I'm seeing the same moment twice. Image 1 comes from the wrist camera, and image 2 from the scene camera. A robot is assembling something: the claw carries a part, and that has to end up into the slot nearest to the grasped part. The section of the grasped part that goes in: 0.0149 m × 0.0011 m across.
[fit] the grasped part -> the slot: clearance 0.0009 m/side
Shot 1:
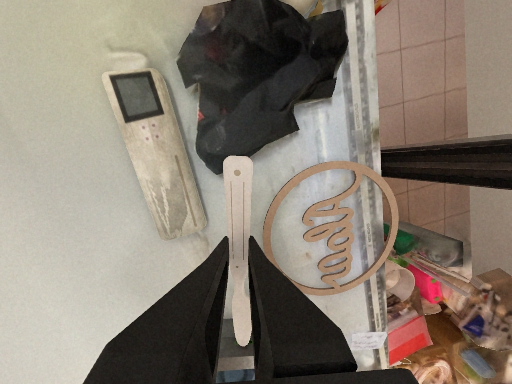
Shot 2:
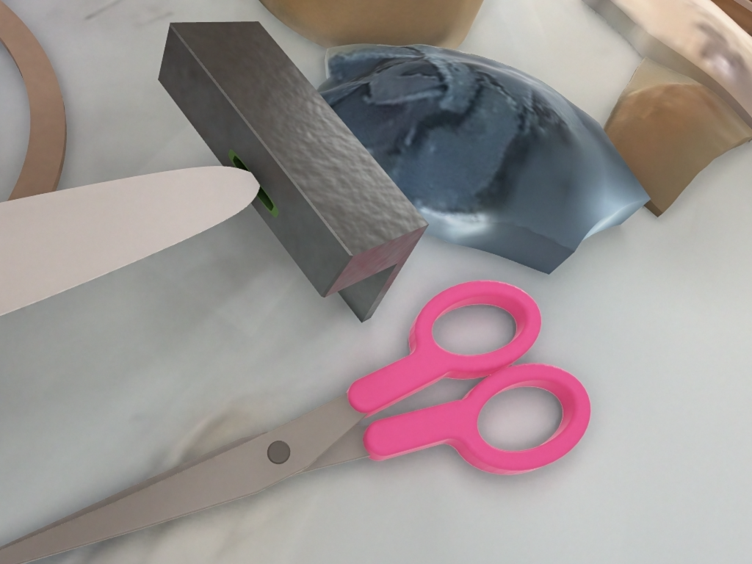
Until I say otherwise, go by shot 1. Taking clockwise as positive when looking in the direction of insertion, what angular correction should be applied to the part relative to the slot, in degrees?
-8°
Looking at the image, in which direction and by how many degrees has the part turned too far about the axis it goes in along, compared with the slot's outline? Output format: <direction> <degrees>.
clockwise 8
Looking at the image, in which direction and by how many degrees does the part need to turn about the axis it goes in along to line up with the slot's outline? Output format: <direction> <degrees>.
counterclockwise 8
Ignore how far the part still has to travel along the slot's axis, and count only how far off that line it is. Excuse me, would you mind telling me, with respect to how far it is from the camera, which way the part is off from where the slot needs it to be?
Too near the camera
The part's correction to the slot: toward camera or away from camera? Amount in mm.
Away from camera, 3.6 mm.
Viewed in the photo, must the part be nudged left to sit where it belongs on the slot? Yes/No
No
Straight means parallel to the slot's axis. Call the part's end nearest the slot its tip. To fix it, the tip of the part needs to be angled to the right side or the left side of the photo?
It needs to be angled to the left side.
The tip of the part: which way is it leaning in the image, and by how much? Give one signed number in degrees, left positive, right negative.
-3°
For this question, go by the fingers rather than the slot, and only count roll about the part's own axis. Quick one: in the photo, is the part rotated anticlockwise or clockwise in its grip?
It's rotated clockwise in its grip.
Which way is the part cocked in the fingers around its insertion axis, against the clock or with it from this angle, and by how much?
With the clock, 7°
